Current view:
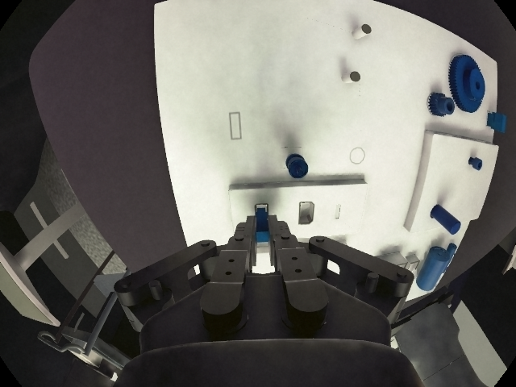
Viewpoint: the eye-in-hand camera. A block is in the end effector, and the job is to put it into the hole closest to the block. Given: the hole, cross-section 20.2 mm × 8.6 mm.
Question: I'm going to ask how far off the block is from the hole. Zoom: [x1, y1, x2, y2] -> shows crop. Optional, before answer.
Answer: [210, 170, 310, 270]
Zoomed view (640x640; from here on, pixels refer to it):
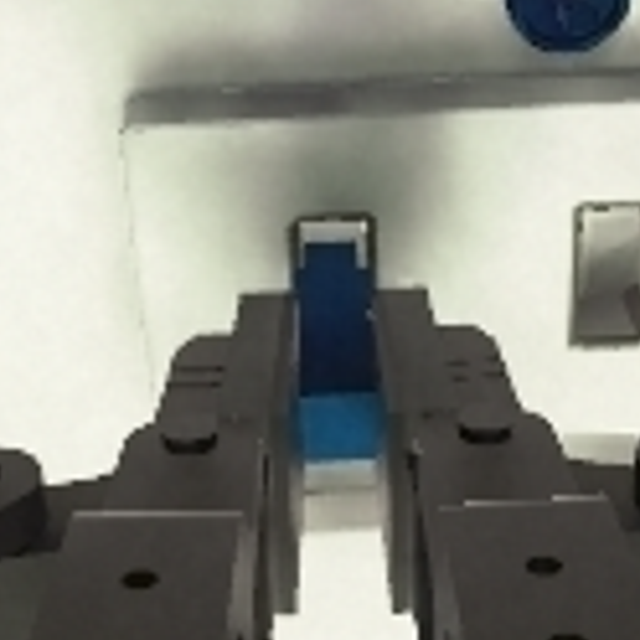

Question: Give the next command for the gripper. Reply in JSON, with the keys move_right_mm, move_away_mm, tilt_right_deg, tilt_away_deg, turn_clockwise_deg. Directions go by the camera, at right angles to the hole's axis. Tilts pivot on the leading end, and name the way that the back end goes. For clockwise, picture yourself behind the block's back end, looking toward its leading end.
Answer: {"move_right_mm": 0.0, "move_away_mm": 0.0, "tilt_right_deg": 0, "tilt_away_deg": -2, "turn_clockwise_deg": 2}

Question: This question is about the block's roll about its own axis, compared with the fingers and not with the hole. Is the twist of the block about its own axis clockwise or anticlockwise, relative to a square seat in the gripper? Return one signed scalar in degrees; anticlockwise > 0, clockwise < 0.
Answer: 3
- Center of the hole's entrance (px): [336, 290]
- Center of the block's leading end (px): [336, 300]
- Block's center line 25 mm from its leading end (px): [343, 423]
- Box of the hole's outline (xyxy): [298, 219, 372, 358]
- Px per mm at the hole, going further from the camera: 6.7
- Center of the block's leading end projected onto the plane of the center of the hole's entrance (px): [335, 290]
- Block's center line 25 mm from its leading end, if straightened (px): [342, 417]
